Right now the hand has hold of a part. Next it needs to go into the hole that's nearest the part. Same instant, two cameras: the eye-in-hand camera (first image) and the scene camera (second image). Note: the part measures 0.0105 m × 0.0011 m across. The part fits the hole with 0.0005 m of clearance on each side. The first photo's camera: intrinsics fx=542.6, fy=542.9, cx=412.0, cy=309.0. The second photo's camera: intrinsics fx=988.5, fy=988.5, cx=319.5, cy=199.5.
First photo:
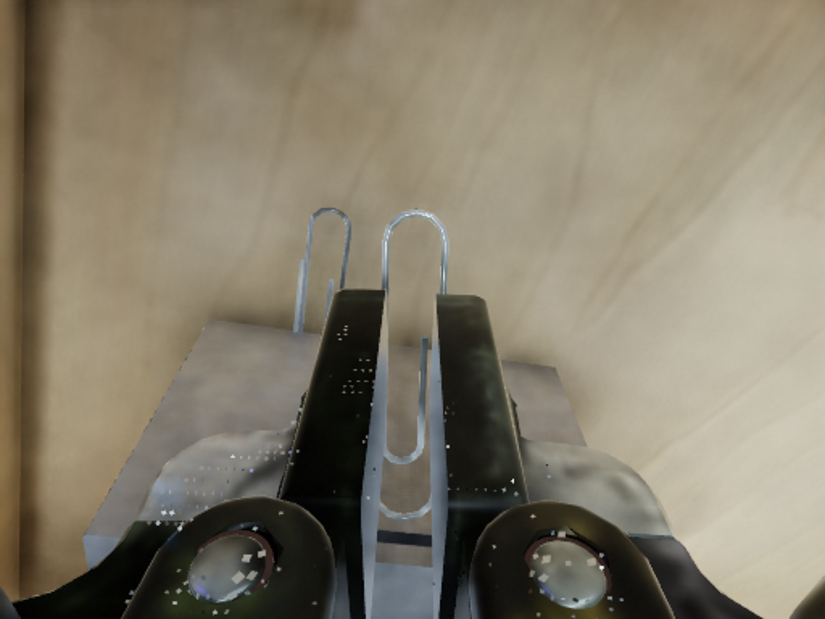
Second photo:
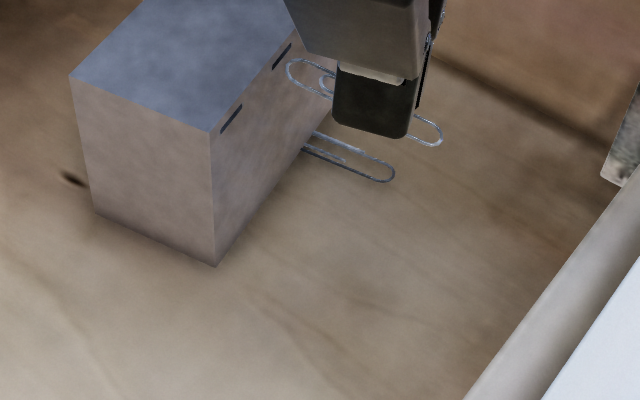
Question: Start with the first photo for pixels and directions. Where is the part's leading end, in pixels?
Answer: (403, 520)
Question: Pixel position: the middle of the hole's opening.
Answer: (400, 538)
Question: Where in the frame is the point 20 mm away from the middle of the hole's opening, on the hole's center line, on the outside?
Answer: (424, 446)
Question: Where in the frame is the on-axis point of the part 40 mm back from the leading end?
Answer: (410, 275)
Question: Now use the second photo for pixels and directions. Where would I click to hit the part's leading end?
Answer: (285, 64)
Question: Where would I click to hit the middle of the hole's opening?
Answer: (281, 56)
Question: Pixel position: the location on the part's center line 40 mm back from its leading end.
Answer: (414, 125)
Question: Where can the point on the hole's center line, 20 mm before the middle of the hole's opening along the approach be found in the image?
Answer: (346, 80)
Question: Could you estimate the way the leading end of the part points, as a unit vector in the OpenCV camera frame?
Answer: [-0.91, -0.42, -0.03]
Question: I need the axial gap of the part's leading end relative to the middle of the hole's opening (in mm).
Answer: 1.5 mm
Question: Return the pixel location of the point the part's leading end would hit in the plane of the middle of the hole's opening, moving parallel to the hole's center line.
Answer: (281, 62)
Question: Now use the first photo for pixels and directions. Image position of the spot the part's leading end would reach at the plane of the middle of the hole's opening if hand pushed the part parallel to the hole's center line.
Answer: (402, 526)
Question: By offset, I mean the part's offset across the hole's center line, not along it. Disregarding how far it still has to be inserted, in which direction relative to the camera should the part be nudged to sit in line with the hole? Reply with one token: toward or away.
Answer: toward
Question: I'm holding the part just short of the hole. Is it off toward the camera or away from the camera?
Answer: It's off away from the camera.
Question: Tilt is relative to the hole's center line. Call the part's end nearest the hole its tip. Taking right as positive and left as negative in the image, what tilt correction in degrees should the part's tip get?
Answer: -11°
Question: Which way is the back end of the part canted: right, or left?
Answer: It's canted left.
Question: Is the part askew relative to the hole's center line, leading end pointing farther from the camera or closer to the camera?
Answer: Closer
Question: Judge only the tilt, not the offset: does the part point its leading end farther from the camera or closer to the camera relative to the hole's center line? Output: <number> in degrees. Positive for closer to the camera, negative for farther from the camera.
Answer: 12
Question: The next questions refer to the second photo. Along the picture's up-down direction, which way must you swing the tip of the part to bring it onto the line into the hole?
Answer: Downward
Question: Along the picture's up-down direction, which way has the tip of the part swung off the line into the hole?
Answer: Upward
